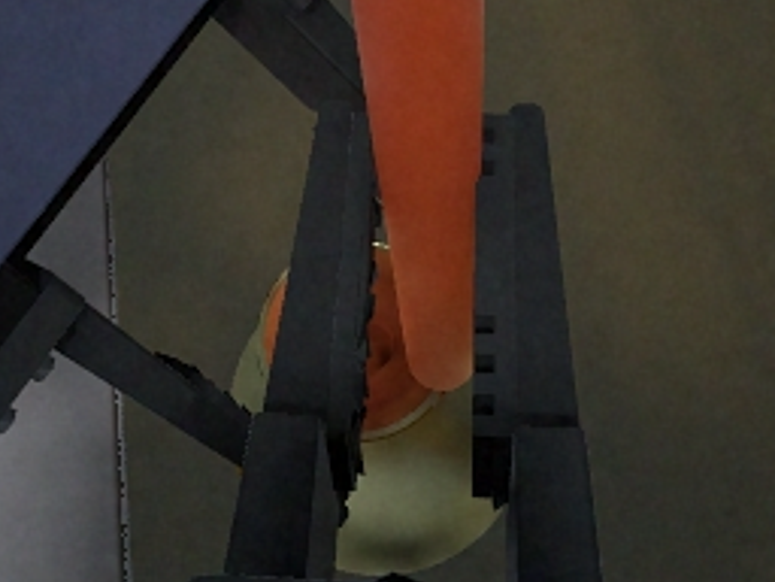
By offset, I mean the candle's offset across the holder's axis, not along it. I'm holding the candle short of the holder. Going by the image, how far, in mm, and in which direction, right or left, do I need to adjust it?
14.6 mm, left

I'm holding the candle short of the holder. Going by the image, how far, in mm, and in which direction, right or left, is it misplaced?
14.6 mm, right

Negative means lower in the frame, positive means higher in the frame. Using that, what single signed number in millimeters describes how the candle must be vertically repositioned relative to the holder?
+4.5 mm

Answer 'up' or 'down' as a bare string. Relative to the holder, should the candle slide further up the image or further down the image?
up
